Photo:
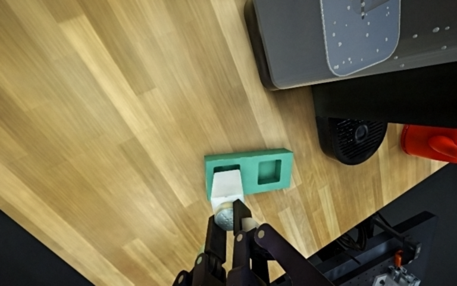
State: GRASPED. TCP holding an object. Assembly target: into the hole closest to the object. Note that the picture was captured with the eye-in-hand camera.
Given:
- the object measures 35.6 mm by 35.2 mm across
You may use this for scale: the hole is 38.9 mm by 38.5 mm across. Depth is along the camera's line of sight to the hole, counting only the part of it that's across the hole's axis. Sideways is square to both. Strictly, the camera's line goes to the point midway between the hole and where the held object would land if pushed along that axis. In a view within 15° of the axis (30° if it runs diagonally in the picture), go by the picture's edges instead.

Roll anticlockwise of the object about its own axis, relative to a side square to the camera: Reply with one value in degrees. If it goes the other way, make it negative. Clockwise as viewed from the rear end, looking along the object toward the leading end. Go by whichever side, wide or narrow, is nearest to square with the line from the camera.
8
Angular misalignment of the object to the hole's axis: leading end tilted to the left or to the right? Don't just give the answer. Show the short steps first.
Leading end at [228, 181]
50 mm back along its center line: [229, 208]
If it were straight, that would be at [240, 202]
The difference has a component of 12.6 px to the left
At about 0.93 px/mm, that's 12.6 / 0.93 = 13.5 mm
Its rear end leans asin(13.5 / 50) = 16° that way, so its leading end points to the right
Final answer: right
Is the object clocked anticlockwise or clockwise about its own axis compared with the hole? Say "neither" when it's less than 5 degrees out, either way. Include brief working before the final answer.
Across its leading end, its midline runs from [216, 182] to [241, 179]
Matched to the hole, that would run from [215, 181] to [241, 181]
So it's rolled about 9° anticlockwise
Final answer: anticlockwise
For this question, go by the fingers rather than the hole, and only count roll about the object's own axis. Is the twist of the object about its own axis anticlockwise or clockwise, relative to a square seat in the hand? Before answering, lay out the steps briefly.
Across its leading end, its midline runs from [216, 182] to [241, 179]
Square in the fingers, that would run from [218, 187] to [238, 174]
So it's rolled about 31° clockwise
Final answer: clockwise
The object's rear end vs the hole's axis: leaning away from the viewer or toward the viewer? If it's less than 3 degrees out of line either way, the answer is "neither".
neither
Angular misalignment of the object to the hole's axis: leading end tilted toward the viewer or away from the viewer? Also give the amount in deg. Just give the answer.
1 degree toward
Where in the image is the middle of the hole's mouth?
[227, 177]
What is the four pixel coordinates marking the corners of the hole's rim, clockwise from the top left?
[213, 167], [240, 163], [240, 187], [214, 191]
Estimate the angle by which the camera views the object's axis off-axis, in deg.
36
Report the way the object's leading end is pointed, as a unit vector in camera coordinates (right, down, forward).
[-0.01, -0.37, 0.93]
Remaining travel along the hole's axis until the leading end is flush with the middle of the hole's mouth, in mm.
Hard to tell from this far: probably 0 to 20 mm. A closer look would settle it.
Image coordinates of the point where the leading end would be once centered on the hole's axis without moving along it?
[228, 179]
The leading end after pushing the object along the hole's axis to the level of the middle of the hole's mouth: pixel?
[227, 179]
